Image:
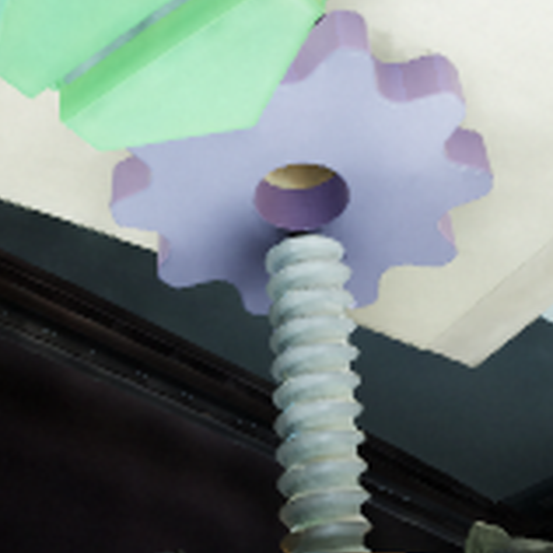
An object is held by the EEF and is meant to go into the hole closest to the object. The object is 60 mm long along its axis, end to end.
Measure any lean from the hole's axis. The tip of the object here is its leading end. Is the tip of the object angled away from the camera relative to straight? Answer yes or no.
no
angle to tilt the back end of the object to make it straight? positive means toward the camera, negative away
+14°
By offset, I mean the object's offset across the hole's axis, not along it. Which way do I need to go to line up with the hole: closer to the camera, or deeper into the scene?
Closer to the camera.
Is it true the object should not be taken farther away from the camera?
Yes
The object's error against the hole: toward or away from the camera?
Away
